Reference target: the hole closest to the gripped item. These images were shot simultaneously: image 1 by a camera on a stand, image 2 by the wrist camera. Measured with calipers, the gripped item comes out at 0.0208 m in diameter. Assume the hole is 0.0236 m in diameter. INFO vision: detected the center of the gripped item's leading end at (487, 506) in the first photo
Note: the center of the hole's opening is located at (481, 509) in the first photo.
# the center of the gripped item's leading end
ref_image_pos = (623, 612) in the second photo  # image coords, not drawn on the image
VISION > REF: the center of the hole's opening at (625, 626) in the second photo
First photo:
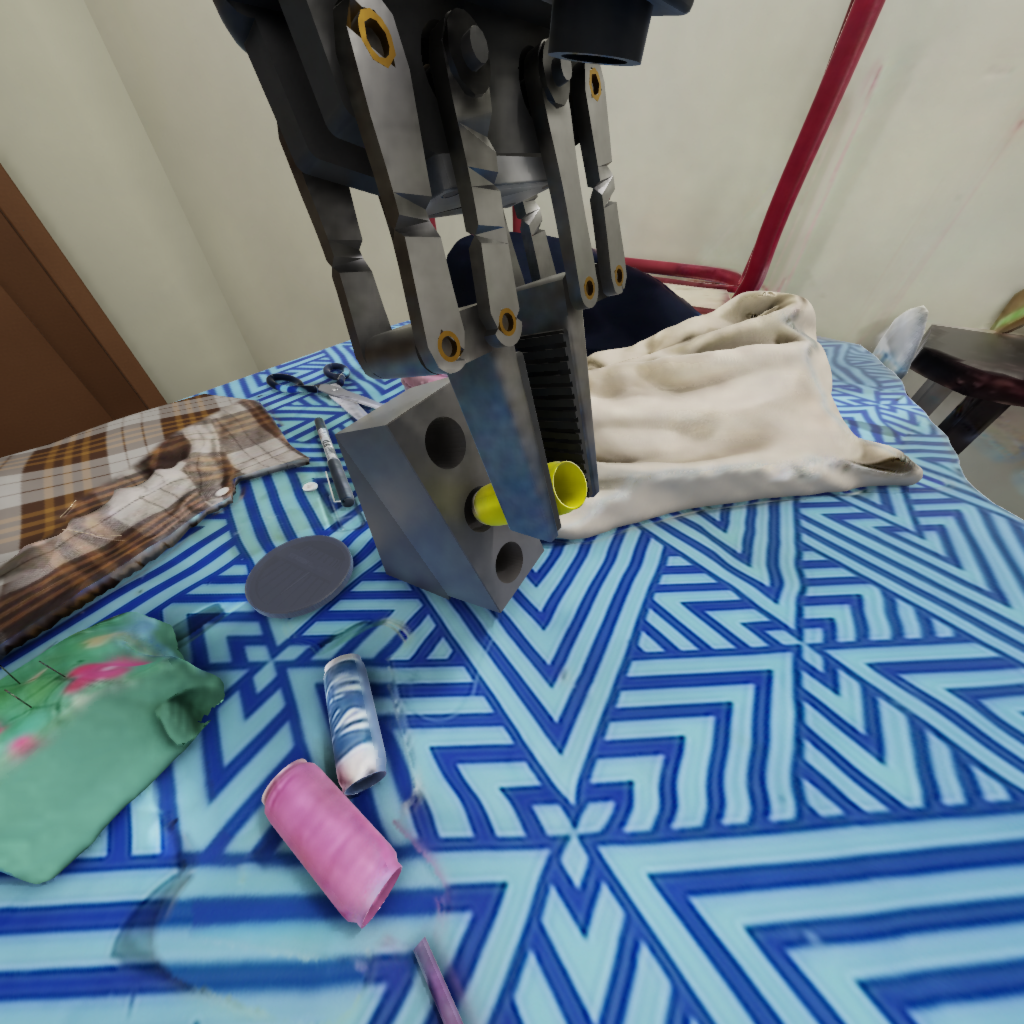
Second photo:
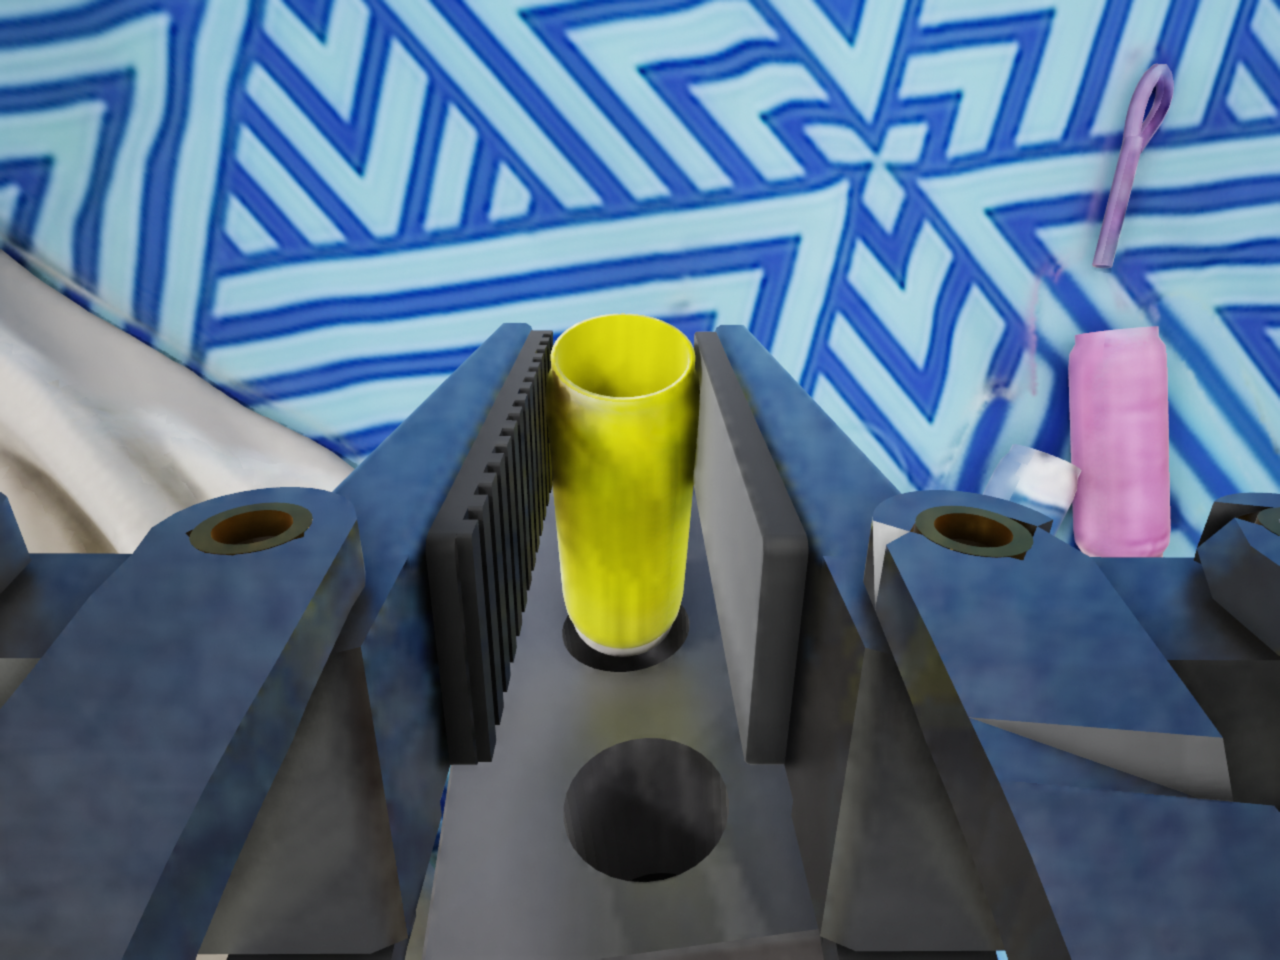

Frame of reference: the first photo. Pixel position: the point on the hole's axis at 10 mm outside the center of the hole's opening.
(496, 510)
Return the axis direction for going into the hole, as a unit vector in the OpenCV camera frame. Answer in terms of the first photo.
[-0.76, -0.06, 0.65]
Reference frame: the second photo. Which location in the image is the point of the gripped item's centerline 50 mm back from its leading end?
(623, 398)
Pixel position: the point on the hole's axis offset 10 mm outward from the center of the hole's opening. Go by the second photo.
(620, 583)
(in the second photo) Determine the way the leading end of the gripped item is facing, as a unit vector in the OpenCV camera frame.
[-0.02, 0.69, 0.72]
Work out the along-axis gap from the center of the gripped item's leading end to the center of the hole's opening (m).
0.0050 m
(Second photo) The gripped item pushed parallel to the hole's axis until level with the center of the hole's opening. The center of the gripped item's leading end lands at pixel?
(625, 633)
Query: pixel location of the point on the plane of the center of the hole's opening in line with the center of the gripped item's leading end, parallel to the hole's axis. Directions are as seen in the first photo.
(480, 506)
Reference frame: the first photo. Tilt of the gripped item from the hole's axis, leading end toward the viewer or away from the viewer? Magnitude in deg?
away, 14°
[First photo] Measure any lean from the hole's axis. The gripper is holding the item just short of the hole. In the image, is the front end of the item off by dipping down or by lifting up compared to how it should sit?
down
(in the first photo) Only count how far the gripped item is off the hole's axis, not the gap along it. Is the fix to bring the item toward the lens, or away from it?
Away from the lens, 1.2 mm.
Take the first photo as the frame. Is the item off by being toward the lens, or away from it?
Toward the lens, 1.2 mm.
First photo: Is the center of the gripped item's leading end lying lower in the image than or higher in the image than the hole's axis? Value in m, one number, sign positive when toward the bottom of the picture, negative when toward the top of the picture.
-0.0016
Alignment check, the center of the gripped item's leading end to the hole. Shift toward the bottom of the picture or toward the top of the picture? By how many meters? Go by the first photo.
down, 0.0016 m
